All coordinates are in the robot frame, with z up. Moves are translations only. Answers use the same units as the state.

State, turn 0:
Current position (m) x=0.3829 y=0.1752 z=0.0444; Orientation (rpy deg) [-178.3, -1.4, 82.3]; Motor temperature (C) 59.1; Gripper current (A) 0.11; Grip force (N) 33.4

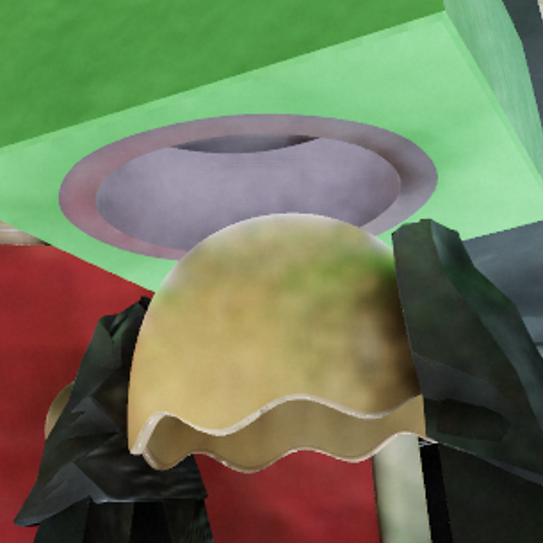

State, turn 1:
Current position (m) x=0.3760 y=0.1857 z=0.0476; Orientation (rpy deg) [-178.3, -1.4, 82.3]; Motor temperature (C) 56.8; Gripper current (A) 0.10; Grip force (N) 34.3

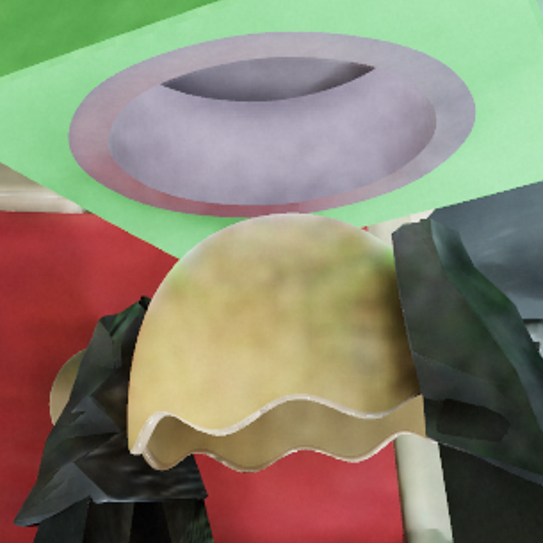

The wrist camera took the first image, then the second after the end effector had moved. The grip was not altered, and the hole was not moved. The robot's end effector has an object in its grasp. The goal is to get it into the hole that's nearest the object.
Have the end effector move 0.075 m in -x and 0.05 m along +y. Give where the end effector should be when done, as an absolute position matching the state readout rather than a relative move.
x=0.3010 y=0.2357 z=0.0476
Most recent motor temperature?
56.8 C
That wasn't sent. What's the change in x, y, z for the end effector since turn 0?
x=-0.0069 y=0.0105 z=0.0032
